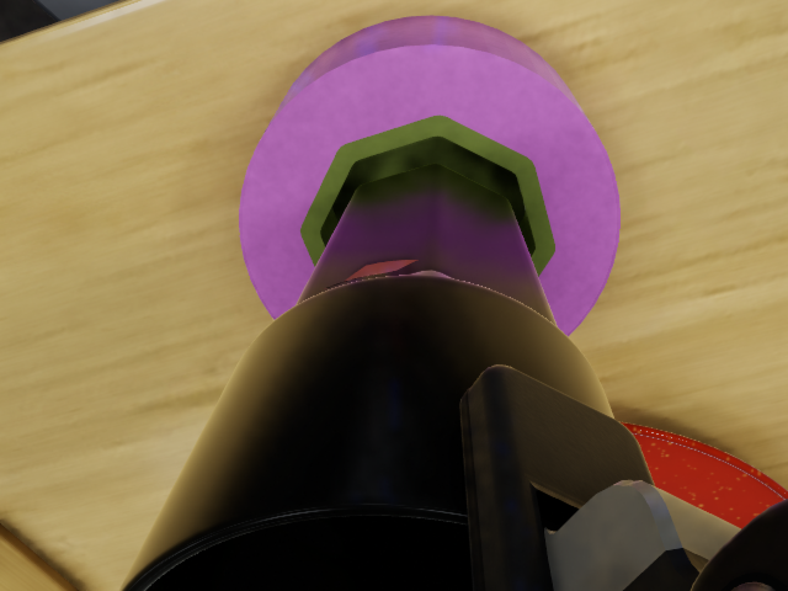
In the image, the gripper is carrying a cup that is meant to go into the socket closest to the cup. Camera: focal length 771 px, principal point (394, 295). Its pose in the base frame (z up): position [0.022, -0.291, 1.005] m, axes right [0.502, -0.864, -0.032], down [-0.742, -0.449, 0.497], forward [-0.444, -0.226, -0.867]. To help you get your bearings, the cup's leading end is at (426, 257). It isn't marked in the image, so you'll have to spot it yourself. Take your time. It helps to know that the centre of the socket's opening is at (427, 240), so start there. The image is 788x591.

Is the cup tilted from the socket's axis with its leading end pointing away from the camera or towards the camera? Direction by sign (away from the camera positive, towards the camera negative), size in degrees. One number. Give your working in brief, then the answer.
Leading end at (426, 257)
50 mm back along its center line: (419, 363)
If it were straight, that would be at (427, 364)
The difference has a component of 0.9 px towards the camera
At about 3.89 px/mm, that's 0.9 / 3.89 = 0.2 mm
Its tail end leans asin(0.2 / 50) = 0° that way
=> 0
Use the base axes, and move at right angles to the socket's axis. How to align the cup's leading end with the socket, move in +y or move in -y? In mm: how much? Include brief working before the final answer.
Move right ≈ 0.4 mm, along [0.53, -0.85, 0.00]
Move away from the camera ≈ -2.7 mm, along [-0.85, -0.53, 0.00]
y: 0.4 × -0.85 + -2.7 × -0.53 = 1.1 mm
=> +y, 1.1 mm
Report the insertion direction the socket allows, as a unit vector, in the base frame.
[0.00, 0.00, -1.00]
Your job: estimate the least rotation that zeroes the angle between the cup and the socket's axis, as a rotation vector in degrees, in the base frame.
[2, 1, 0]
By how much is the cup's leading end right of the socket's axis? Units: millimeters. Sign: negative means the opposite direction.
-0.4
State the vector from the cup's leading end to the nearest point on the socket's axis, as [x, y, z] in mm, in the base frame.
[2.5, 1.1, 0.0]
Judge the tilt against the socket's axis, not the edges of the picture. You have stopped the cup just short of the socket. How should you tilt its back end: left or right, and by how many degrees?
Right, 2°
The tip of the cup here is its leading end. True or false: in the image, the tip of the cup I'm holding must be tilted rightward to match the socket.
False
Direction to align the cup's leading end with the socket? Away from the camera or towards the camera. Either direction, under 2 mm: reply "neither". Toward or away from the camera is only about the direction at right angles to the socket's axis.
Towards
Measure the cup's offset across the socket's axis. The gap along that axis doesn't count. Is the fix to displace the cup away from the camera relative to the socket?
No
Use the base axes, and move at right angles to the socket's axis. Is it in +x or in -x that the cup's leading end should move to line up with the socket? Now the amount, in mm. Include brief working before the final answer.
Move right ≈ 0.4 mm, along [0.53, -0.85, 0.00]
Move away from the camera ≈ -2.7 mm, along [-0.85, -0.53, 0.00]
x: 0.4 × 0.53 + -2.7 × -0.85 = 2.5 mm
=> +x, 2.5 mm
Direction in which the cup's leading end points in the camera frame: [0.07, -0.49, 0.87]
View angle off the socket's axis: 26°
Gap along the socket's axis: 4.6 mm
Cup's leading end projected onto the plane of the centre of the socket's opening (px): (426, 249)
